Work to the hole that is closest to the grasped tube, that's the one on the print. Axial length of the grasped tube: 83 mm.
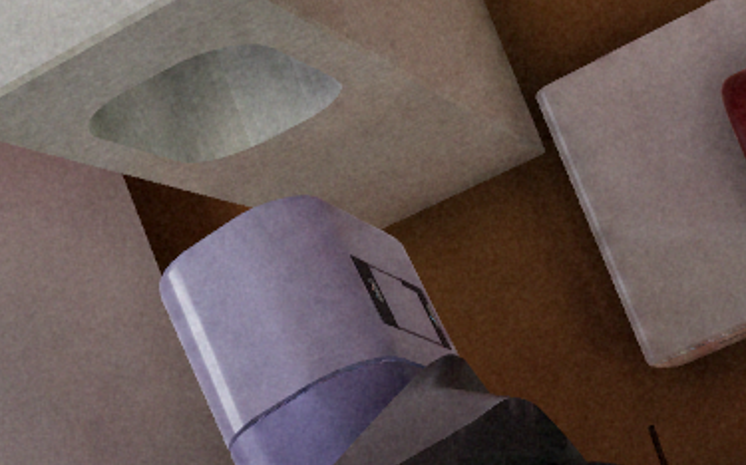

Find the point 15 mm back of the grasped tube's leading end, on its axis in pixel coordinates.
(337, 377)
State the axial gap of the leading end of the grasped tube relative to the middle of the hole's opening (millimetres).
20
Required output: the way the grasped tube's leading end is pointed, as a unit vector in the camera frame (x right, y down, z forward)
[-0.38, -0.86, 0.33]
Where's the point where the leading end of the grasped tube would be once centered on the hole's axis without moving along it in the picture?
(279, 265)
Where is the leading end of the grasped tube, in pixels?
(283, 264)
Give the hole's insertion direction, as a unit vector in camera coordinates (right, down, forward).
[-0.34, -0.93, 0.16]
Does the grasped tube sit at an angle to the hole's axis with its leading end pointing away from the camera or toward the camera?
Away
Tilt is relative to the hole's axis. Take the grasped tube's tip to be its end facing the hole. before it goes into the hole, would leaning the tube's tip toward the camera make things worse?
no
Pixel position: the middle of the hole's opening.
(220, 107)
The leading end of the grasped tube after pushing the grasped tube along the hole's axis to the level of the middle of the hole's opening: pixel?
(224, 106)
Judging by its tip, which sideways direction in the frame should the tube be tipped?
Right
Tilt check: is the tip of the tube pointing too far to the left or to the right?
left
